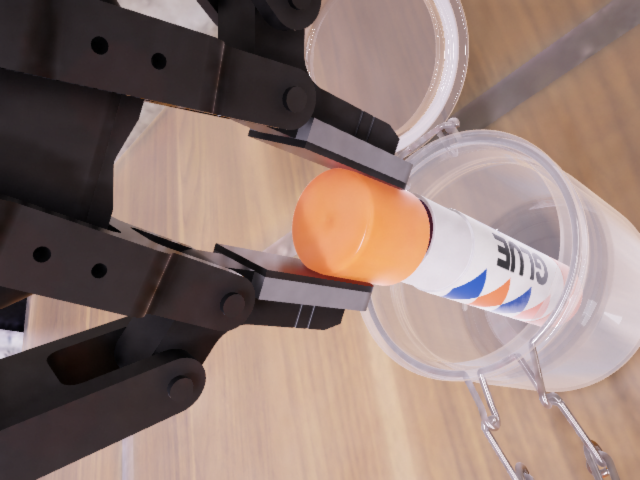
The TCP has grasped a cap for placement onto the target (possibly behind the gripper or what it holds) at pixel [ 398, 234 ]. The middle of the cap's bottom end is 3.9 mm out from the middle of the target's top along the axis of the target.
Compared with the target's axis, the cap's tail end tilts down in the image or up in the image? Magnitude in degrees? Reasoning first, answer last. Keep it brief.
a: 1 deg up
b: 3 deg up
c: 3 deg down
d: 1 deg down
Leading end at (387, 236)
20 mm back along its center line: (340, 223)
If it were straight, that would be at (337, 217)
The difference has a component of 4.6 px down in the image
At about 3.98 px/mm, that's 4.6 / 3.98 = 1.2 mm
Its tail end leans asin(1.2 / 20) = 3° that way, so its leading end points up in the image
Final answer: c
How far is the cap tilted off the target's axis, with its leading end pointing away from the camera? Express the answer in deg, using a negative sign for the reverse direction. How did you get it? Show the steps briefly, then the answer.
If it were straight, the cap would be seen about 42° from end-on
It's seen about 38° from end-on
Its tail end leans 42 - 38 = 4° closer to the camera, so its leading end points farther from the camera
Final answer: 4
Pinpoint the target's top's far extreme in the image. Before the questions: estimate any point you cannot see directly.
(368, 223)
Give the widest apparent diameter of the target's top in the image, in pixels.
89 px
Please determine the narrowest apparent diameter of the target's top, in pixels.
67 px
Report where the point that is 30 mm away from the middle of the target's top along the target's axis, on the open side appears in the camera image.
(322, 204)
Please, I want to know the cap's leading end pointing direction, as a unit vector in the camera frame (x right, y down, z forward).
[0.68, 0.16, 0.72]
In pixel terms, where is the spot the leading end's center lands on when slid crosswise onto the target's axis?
(389, 231)
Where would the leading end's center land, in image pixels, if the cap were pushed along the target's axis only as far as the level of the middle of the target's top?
(396, 239)
